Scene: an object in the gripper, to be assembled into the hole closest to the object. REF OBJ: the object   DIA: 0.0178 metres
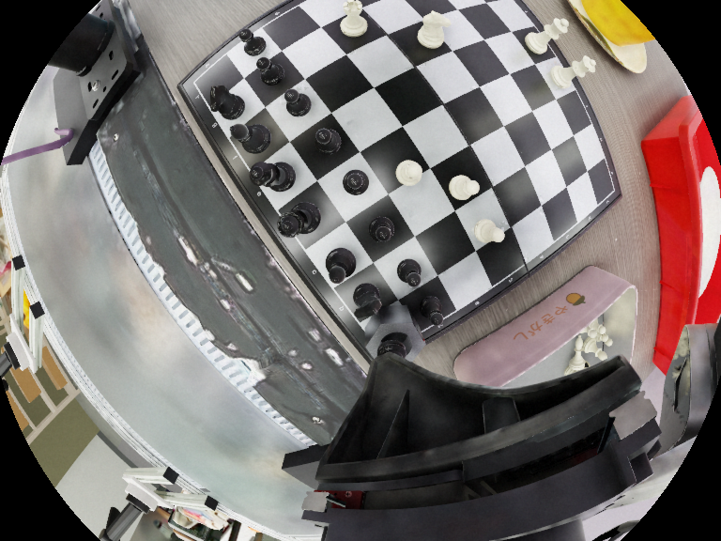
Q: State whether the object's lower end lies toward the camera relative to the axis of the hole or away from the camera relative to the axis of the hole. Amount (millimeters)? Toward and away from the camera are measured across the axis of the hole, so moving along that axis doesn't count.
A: toward, 1 mm

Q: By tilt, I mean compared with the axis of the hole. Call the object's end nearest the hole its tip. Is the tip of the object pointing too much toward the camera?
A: Yes

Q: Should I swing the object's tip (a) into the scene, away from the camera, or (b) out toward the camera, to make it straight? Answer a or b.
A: a
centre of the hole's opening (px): (395, 346)
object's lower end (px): (391, 349)
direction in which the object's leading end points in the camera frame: [0.02, -0.49, 0.87]
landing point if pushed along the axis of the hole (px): (390, 346)
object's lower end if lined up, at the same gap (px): (396, 349)
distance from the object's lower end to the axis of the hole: 3 mm
